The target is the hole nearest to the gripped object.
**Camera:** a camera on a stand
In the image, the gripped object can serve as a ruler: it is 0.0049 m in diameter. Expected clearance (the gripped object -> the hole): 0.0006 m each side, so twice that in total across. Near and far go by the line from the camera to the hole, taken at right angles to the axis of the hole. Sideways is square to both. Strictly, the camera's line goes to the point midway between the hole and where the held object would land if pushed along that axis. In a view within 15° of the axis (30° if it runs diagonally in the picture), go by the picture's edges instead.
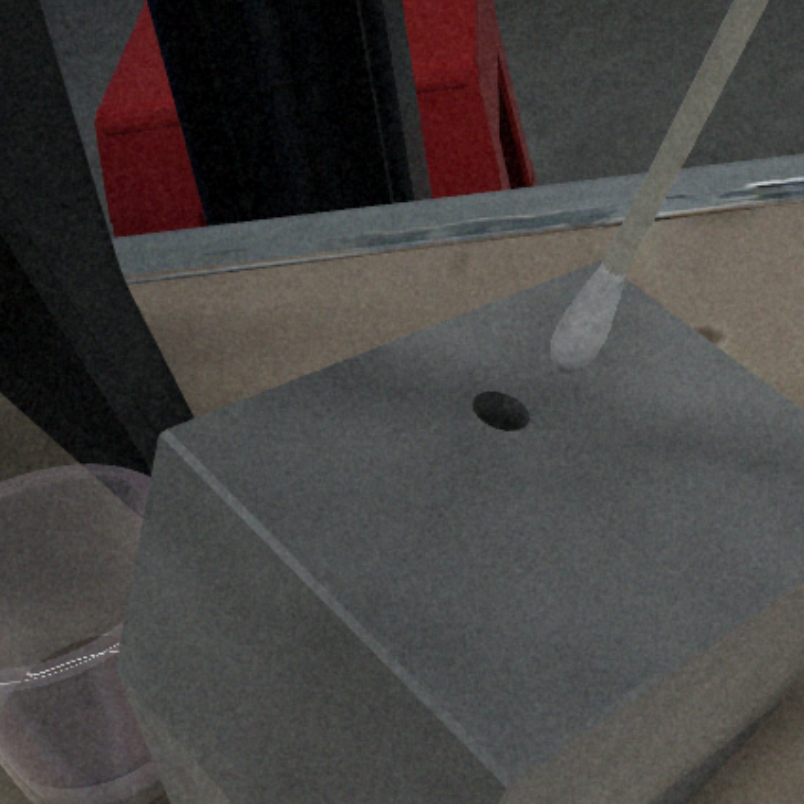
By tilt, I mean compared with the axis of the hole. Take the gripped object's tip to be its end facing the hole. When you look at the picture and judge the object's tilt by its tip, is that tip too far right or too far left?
The tip is too far left.
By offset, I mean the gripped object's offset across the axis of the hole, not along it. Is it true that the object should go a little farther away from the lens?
No
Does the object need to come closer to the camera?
Yes.
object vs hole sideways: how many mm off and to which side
4 mm, right
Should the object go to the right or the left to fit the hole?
It should go to the left.
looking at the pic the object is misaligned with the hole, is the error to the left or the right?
to the right
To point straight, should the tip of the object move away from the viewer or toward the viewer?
toward
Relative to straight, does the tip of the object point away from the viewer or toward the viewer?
away
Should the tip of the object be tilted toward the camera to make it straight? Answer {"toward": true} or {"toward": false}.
{"toward": true}
